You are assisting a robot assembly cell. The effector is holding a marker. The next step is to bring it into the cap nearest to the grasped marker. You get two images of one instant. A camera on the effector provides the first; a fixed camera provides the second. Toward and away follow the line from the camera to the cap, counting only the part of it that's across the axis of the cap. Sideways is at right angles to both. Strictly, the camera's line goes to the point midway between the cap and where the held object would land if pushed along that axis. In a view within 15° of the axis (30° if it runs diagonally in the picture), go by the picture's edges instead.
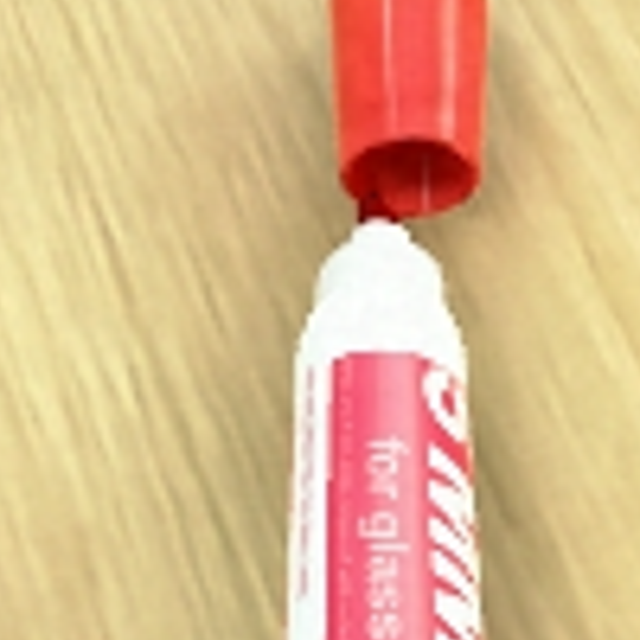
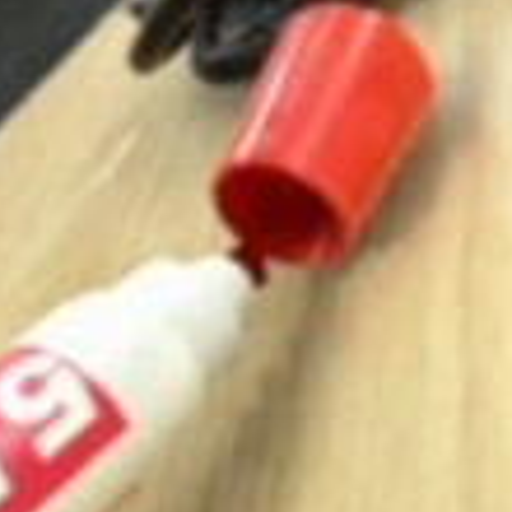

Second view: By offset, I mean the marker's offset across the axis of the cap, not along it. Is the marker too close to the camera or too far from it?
Too far
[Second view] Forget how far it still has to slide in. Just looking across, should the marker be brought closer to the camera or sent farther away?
closer
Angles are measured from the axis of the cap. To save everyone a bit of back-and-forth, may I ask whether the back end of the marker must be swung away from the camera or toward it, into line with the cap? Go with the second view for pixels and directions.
Away
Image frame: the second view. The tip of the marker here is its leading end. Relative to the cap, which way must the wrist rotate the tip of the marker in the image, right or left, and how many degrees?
Left, 14.3 degrees
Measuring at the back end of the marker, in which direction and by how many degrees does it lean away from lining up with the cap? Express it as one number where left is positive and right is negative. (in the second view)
+14.3°
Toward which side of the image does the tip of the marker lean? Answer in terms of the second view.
Right
